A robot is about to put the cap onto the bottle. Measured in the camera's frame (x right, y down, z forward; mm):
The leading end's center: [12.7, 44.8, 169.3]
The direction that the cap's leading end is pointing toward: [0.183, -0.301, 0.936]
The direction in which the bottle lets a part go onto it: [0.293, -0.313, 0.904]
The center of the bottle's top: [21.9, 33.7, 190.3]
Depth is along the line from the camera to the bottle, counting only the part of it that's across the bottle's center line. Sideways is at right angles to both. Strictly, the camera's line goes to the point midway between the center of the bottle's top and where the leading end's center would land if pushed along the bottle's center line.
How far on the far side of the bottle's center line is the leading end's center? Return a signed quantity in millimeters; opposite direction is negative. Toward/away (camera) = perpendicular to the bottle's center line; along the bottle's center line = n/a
4.0
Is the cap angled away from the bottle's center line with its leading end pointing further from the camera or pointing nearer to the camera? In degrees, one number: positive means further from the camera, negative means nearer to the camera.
3
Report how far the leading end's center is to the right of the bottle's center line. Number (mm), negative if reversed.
-0.8
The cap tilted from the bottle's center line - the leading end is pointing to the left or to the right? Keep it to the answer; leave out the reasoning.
Left
